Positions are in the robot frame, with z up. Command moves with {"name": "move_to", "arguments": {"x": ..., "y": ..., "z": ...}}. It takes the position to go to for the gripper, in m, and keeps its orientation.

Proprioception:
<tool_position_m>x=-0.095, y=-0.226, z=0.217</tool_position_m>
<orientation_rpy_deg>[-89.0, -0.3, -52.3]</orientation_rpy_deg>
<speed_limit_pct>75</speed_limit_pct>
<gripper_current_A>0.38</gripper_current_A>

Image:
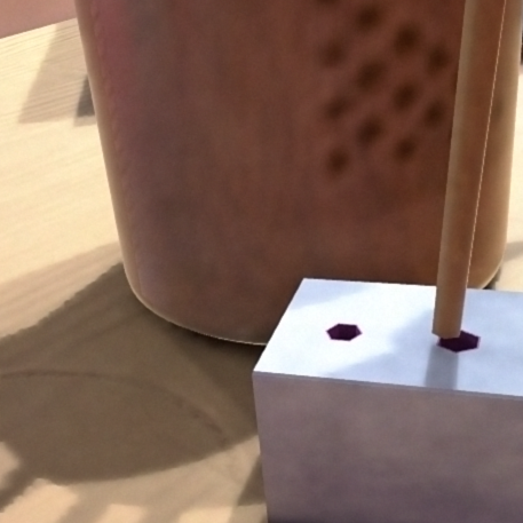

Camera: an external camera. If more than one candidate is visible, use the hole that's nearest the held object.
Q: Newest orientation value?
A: [-89.0, -0.3, -52.3]
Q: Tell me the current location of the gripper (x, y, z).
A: x=-0.095, y=-0.226, z=0.217
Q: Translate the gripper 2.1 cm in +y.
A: {"name": "move_to", "arguments": {"x": -0.095, "y": -0.205, "z": 0.217}}
